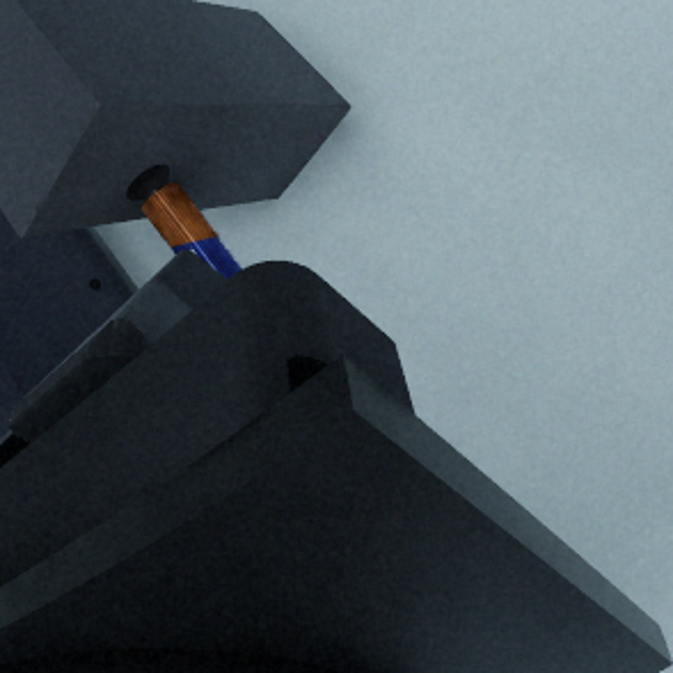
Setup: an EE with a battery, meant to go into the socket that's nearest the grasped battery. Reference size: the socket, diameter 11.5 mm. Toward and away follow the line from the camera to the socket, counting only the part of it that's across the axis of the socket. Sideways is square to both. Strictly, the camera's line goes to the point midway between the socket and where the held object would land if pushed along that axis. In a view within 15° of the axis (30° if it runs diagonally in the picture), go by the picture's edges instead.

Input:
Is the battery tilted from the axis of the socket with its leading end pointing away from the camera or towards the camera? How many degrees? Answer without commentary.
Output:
towards, 10°
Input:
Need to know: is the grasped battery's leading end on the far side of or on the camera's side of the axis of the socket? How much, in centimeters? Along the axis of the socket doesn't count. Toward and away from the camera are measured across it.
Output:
far side, 0.5 cm
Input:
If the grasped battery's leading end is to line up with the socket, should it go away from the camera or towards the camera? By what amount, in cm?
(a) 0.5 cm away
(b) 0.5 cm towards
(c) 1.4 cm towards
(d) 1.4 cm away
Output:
b
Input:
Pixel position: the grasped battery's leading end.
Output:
(156, 192)
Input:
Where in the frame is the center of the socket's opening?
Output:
(148, 182)
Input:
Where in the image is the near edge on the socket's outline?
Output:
(141, 173)
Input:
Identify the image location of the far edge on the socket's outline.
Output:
(155, 191)
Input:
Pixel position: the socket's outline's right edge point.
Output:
(169, 166)
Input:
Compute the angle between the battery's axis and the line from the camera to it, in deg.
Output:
75°
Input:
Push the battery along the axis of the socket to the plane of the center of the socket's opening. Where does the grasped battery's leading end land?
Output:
(155, 190)
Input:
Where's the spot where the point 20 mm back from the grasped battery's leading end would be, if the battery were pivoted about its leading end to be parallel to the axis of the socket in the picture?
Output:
(207, 258)
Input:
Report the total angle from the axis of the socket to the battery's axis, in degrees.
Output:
10°
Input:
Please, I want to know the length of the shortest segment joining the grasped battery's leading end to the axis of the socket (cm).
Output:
0.5 cm
